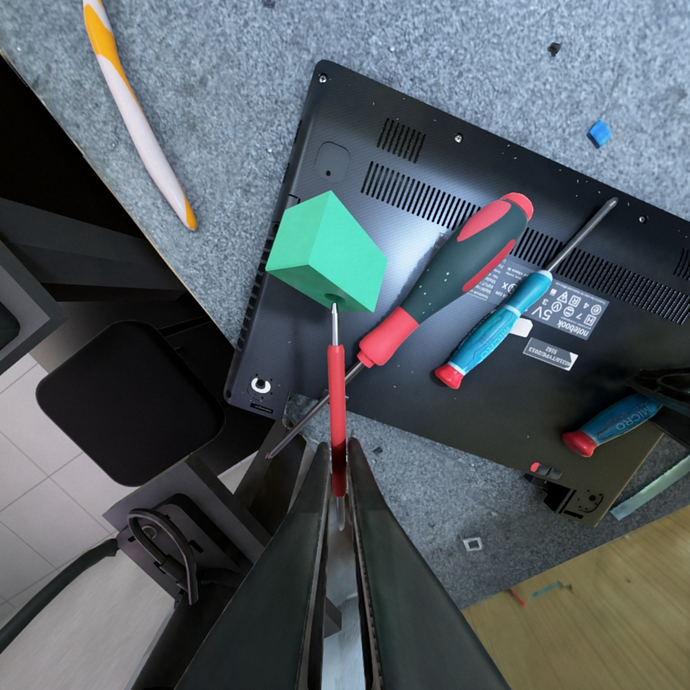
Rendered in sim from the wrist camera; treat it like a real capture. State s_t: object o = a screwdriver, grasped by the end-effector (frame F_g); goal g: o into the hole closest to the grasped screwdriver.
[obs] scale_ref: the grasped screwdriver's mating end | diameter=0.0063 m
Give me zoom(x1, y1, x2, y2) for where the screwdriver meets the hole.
zoom(270, 270, 380, 380)
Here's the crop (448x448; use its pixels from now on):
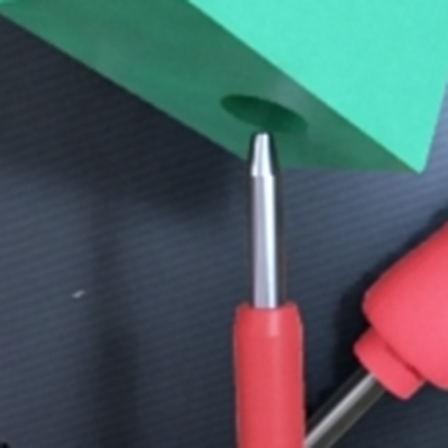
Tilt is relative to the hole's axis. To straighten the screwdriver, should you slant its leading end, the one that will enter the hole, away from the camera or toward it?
away
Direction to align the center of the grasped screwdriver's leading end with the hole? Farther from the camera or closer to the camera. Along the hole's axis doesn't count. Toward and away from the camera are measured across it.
closer
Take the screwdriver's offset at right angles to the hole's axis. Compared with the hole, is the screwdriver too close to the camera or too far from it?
Too far
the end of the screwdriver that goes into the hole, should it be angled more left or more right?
right
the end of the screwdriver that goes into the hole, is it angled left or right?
left
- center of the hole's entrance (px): (264, 114)
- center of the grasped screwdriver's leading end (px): (261, 132)
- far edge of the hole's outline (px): (260, 127)
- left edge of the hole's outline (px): (219, 100)
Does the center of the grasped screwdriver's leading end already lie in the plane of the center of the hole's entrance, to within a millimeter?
yes
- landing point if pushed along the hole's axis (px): (263, 126)
